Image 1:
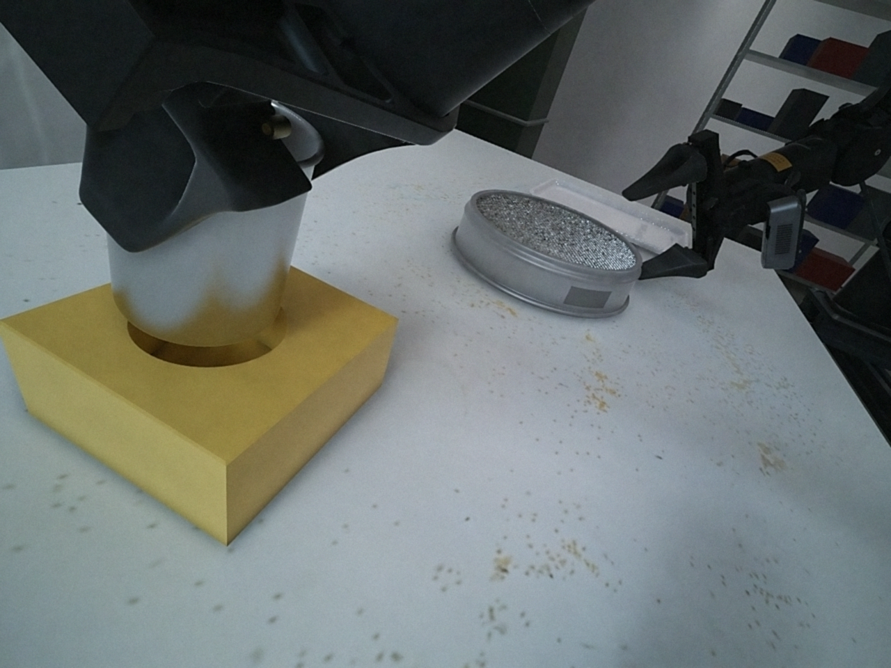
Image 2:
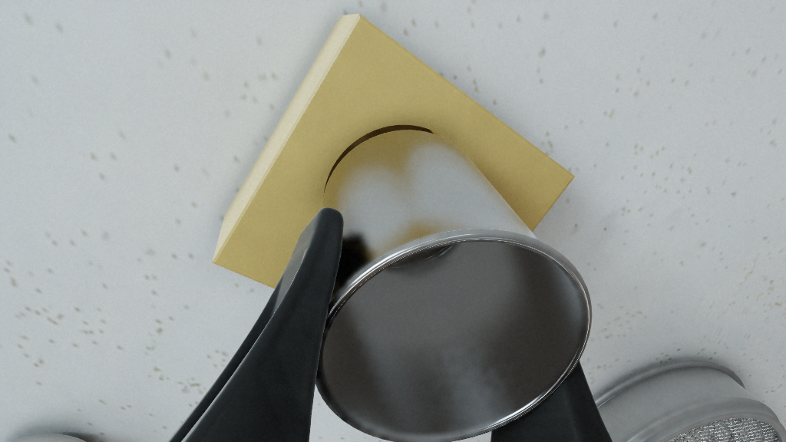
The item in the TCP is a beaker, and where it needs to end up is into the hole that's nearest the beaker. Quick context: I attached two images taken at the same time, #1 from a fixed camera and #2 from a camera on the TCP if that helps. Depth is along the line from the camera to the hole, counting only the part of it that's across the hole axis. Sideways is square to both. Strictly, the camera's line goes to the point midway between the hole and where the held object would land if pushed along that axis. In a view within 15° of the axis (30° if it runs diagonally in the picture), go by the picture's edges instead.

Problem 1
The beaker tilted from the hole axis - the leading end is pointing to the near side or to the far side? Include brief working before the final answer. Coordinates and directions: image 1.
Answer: If it were straight, the beaker would be seen about 56° from end-on
It's seen about 50° from end-on
Its tail end leans 56 - 50 = 6° to the near side, so its leading end points to the far side
So: Far side

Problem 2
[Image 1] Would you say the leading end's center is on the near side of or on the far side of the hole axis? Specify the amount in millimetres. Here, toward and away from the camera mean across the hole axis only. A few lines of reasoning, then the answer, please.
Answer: Image 1: leading end at (202, 299), hole at (213, 320)
Image 2: leading end at (401, 203), hole at (399, 200)
Let g be the gap along the axis, d the offset away from image 1's camera, and s the offset to the right in image 1
s ≈ -3.9 mm
In image 1 it looks 9.1 mm out along the axis: 0.81 g + 0.59 d + 0.01 s = 9.1
In image 2 it looks 0.2 mm across the axis (right is positive): 0.95 d - 0.33 s = 0.2
Solving: g = 12.1 mm, d = -1.1 mm
So: 1.1 mm to the near side

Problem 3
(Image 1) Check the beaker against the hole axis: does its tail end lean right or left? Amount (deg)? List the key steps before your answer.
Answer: Leading end at (202, 299)
30 mm back along its center line: (207, 241)
If it were straight, that would be at (200, 236)
The difference has a component of 7.5 px right
At about 2.9 px/mm, that's 7.5 / 2.9 = 2.6 mm
Its tail end leans asin(2.6 / 30) = 5° that way, so its leading end points left
So: 5 degrees right

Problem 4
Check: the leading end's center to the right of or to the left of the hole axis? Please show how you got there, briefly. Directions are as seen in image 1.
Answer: Leading end at (202, 299), hole at (213, 320)
Gap along the axis ≈ 12.1 mm
Pushed straight in, it lands at (203, 321)
Its miss has a component of 9.9 px left
Scale that way ≈ 2.51 px/mm
Offset = 9.9 / 2.51 = 3.9 mm
So: Left
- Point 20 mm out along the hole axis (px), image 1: (212, 282)
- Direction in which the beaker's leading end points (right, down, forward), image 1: [-0.38, 0.72, 0.58]
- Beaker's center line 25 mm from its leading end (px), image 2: (413, 236)
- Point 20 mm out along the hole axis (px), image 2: (412, 218)
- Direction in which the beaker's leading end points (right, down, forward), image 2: [-0.15, -0.49, 0.86]
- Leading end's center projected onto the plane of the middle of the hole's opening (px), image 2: (394, 193)

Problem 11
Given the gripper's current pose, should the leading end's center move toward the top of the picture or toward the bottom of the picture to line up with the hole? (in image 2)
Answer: Down

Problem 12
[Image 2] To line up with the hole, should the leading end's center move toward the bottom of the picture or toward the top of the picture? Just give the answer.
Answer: Down
